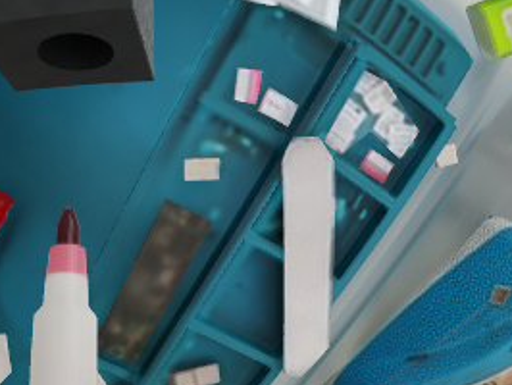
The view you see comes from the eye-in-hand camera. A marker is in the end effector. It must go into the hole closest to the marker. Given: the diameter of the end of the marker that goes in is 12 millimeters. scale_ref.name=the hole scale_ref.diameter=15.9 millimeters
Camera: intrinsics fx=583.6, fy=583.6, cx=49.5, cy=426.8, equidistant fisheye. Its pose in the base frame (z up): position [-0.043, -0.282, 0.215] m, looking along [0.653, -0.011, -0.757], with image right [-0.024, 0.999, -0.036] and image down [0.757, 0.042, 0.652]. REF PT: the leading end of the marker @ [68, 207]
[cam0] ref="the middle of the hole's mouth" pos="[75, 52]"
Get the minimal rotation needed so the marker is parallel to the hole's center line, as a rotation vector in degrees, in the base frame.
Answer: [0, 5, 0]
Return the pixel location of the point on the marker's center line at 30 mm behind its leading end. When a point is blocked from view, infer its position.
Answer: [63, 361]
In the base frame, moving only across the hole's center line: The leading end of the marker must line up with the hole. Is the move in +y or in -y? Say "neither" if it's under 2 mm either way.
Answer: neither
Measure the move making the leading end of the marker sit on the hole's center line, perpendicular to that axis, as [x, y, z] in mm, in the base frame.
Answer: [0.1, 0.2, -0.2]
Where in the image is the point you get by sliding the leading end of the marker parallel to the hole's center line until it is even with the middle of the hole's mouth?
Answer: [74, 52]
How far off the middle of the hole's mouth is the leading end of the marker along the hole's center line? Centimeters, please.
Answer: 3.50 cm
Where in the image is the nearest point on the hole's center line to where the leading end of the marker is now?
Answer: [69, 207]
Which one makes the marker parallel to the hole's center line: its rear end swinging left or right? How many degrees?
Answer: left, 0.4°
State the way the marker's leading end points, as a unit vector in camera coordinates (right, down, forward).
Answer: [0.04, -1.00, -0.02]
